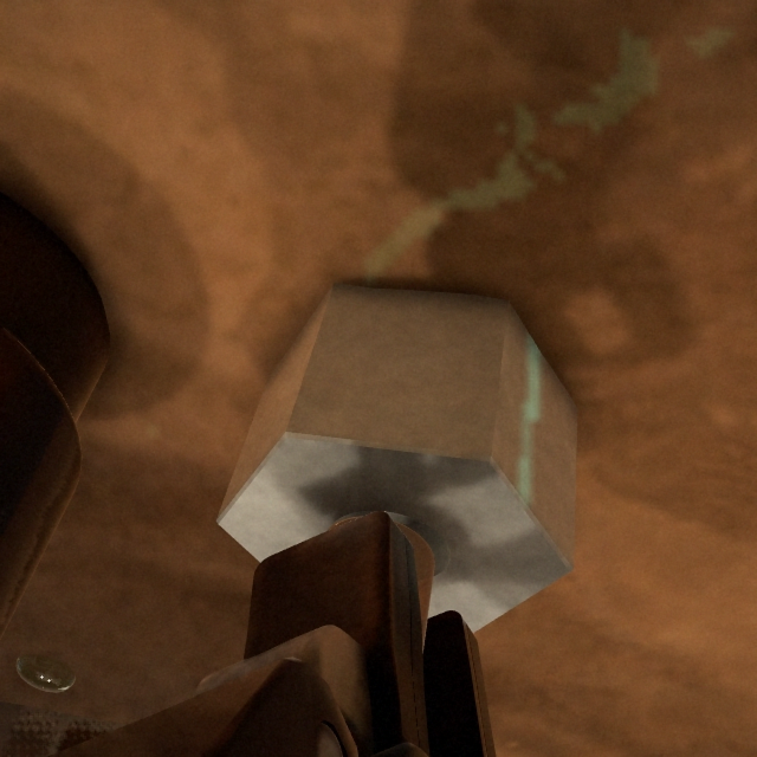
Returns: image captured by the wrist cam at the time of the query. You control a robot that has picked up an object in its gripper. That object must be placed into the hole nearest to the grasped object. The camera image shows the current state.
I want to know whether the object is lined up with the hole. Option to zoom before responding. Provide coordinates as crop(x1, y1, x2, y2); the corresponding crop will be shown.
crop(230, 420, 500, 690)
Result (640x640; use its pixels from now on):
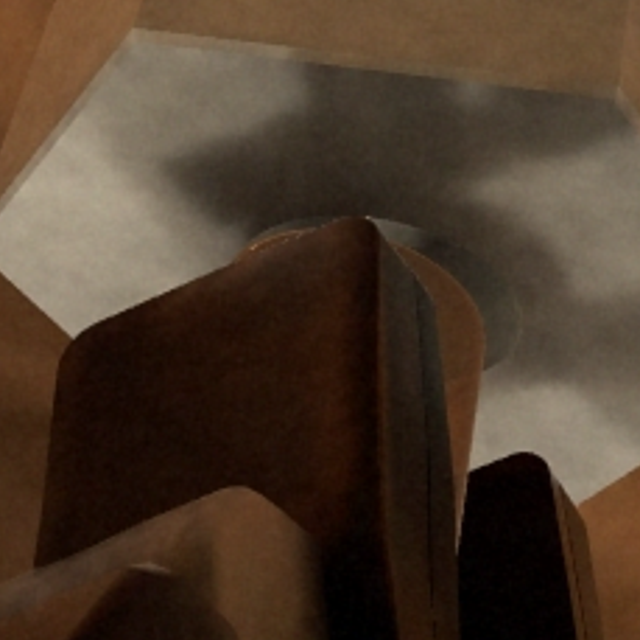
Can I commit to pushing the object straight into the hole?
Not yet. Tilt the object's tail end 5.9° further from the camera, pivoting on its leading end. Move the object 1.5 mm to the right and 1.7 mm further from the camera. Then push it straight in.
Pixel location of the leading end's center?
x=352, y=312
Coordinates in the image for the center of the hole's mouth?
x=377, y=302
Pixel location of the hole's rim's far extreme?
x=361, y=377
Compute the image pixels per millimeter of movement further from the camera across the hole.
8.0
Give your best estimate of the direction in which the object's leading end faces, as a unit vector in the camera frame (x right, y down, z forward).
[0.18, -0.63, 0.75]
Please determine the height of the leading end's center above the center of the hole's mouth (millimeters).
2.3
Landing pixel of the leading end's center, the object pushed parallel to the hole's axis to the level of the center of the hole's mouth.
x=357, y=284
